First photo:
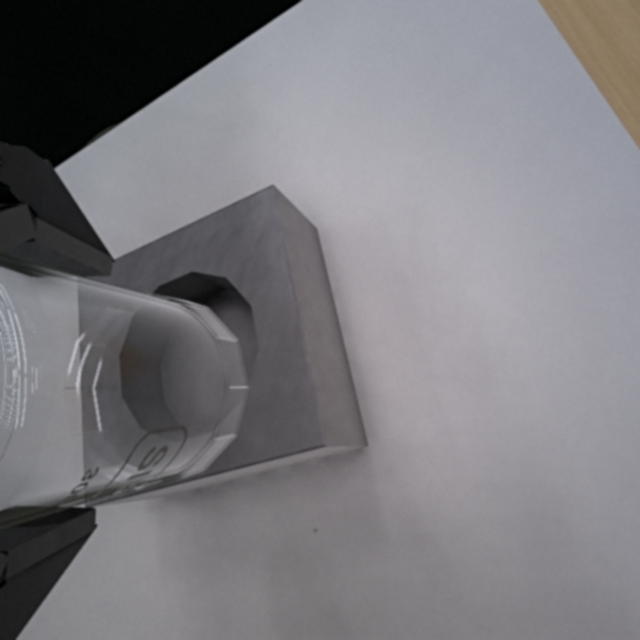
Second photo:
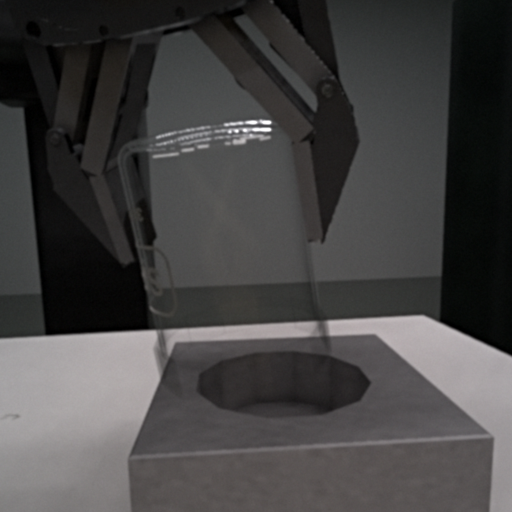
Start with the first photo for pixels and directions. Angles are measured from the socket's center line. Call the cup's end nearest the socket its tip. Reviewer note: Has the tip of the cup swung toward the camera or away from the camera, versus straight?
The tip has swung 8° away from the camera.
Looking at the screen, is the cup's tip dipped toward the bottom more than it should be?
No
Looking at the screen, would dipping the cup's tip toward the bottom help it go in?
Yes
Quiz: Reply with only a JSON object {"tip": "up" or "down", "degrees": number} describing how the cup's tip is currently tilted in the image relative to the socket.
{"tip": "up", "degrees": 5}
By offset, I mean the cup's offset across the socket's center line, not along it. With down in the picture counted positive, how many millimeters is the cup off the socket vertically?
16.0 mm
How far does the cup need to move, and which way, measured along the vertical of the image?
16.0 mm toward the top
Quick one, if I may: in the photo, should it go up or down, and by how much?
Up, 16.0 mm
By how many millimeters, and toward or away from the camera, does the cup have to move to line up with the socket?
3.0 mm away from the camera.
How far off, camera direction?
3.0 mm too close to the camera.
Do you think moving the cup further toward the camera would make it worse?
Yes
